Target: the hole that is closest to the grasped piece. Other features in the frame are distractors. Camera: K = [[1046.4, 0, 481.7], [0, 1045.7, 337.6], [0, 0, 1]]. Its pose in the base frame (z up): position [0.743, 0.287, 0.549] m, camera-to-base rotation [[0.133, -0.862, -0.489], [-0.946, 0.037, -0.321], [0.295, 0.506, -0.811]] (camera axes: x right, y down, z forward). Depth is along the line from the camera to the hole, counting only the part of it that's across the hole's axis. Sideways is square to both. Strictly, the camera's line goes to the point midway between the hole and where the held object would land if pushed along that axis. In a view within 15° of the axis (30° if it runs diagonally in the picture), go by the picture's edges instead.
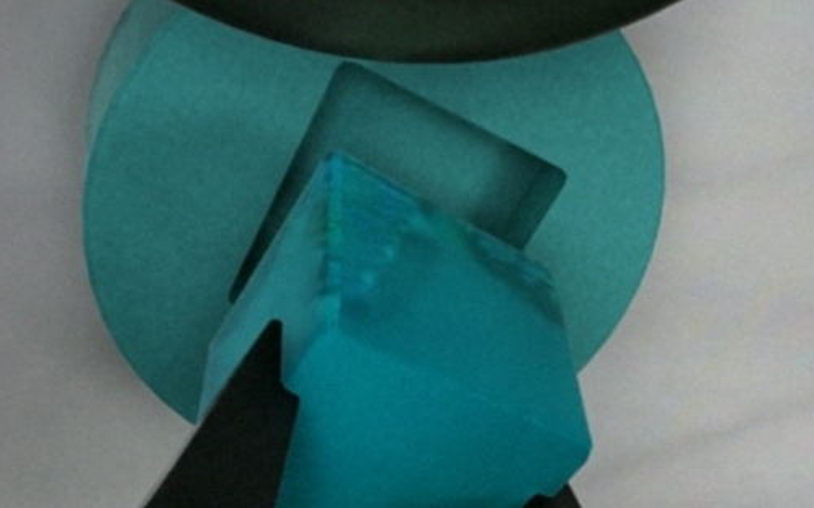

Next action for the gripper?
Tilt the grasped piece's back end 11.1° to the right, pivoting on its leading end. Turn it 2.5° anticlockwise, as seen from its back end. Move the grasped piece 8 mm to the right and 2 mm nearer to the camera. Then push it straight in.

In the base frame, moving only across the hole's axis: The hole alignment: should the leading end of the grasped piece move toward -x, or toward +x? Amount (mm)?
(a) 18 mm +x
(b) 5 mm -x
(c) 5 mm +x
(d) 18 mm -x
c

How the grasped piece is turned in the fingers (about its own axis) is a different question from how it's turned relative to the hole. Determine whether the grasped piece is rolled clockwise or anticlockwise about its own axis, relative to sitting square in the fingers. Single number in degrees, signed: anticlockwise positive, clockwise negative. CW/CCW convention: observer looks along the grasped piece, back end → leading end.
-1.9

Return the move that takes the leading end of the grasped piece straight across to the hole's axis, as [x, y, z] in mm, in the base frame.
[5.5, -5.7, 0.0]

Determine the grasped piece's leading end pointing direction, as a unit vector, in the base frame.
[0.10, -0.17, -0.98]

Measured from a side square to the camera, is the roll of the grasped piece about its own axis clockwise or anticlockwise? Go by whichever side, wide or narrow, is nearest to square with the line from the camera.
Clockwise

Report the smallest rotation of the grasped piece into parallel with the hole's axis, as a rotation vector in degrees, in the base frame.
[10, 6, 0]
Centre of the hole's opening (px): [397, 235]
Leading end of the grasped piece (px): [377, 306]
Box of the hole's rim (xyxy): [216, 56, 571, 380]
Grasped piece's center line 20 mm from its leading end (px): [383, 388]
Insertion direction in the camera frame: [-0.30, -0.51, 0.81]
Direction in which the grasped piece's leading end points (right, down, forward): [-0.12, -0.59, 0.80]
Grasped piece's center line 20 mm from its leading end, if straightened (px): [408, 377]
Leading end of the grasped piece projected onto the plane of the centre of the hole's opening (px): [359, 266]
